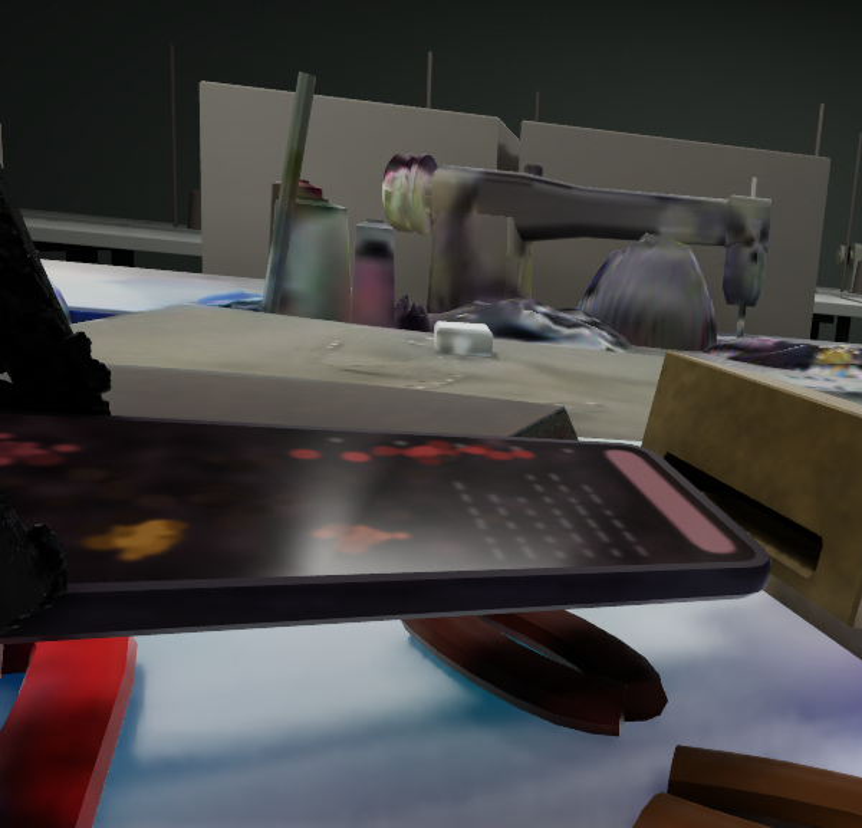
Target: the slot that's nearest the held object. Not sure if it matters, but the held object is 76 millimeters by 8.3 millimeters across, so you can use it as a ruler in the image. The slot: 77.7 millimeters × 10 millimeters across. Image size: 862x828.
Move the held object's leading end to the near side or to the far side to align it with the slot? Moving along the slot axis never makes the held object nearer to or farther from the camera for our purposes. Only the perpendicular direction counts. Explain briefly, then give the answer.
Leading end at (706, 510), slot at (728, 506)
Gap along the axis ≈ 4.4 mm
Pushed straight in, it lands at (720, 512)
Its miss has a component of 7.0 px to the far side
Scale that way ≈ 2.16 px/mm
Offset = 7.0 / 2.16 = 3.2 mm
So: Near side
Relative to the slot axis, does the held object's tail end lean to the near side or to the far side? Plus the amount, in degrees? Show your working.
Leading end at (706, 510)
50 mm back along its center line: (515, 509)
If it were straight, that would be at (520, 483)
The difference has a component of 1.8 px to the far side
At about 1.59 px/mm, that's 1.8 / 1.59 = 1.1 mm
Its tail end leans asin(1.1 / 50) = 1° that way, so its leading end points to the near side
So: 1° to the far side
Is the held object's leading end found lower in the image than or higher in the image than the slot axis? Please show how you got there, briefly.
Leading end at (706, 510), slot at (728, 506)
Gap along the axis ≈ 4.4 mm
Pushed straight in, it lands at (720, 512)
Its miss has a component of 6.7 px toward the bottom of the picture
Scale that way ≈ 3.91 px/mm
Offset = 6.7 / 3.91 = 1.7 mm
So: Lower
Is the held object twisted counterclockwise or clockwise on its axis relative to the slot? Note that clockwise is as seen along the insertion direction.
Clockwise
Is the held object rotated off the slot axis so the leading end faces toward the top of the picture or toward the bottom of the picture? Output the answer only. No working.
Up
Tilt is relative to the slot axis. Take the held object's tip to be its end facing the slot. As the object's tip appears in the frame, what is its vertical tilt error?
Tip tilted up
